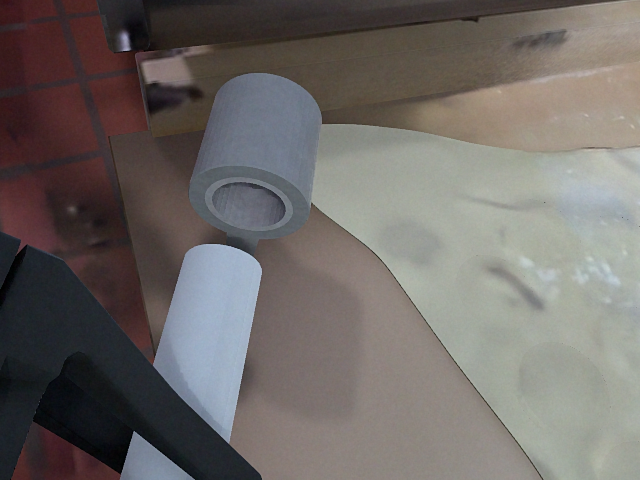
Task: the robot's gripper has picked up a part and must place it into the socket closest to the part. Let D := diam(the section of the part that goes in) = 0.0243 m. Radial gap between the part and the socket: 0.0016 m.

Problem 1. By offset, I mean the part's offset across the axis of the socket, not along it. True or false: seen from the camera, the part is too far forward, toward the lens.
True
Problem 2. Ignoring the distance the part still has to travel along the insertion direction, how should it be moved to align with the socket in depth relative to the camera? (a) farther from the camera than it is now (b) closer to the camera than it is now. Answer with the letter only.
a
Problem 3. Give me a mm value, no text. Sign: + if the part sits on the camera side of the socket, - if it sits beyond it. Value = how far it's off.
14.8
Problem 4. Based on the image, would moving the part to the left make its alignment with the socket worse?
Yes
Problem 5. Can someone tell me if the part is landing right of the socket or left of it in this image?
It's landing left of it.
